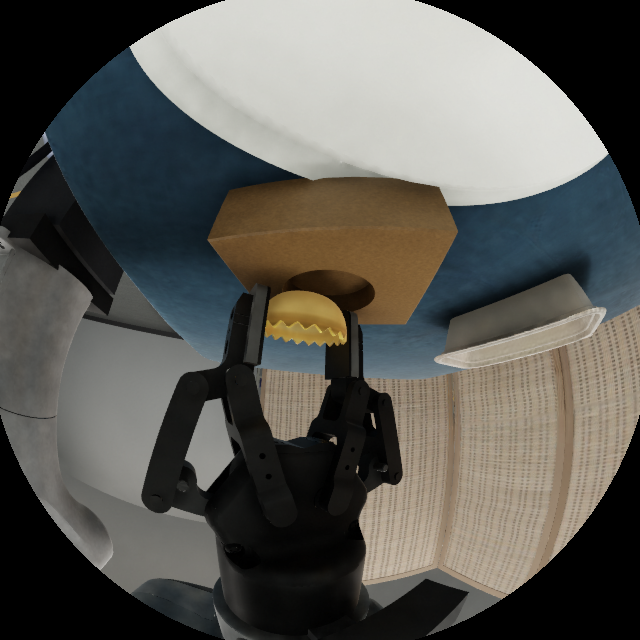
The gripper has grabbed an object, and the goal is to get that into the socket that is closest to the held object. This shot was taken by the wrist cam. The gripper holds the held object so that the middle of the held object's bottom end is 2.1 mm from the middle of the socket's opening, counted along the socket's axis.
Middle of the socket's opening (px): [328, 295]
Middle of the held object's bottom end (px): [305, 298]
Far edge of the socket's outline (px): [325, 313]
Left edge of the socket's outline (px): [282, 292]
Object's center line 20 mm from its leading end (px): [300, 335]
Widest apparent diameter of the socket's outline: 93 px
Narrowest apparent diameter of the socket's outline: 44 px
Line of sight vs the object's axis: 70 degrees
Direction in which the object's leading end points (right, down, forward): [0.11, -0.96, 0.26]
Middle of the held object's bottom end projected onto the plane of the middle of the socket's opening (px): [306, 295]
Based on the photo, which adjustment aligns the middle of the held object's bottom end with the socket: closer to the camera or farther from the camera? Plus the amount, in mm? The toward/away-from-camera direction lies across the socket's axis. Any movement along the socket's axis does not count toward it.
Closer, 1.4 mm
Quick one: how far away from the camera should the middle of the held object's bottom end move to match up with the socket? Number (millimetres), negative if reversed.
-1.4
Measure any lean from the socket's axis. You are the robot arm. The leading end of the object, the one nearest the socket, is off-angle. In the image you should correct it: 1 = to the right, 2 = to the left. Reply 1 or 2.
2
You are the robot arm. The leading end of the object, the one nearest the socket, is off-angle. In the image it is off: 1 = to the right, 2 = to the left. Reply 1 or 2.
1
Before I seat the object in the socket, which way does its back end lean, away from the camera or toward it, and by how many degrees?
Away from the camera, by 6 degrees.
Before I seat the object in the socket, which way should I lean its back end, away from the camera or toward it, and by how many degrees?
Toward the camera, by 6 degrees.
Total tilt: 7 degrees
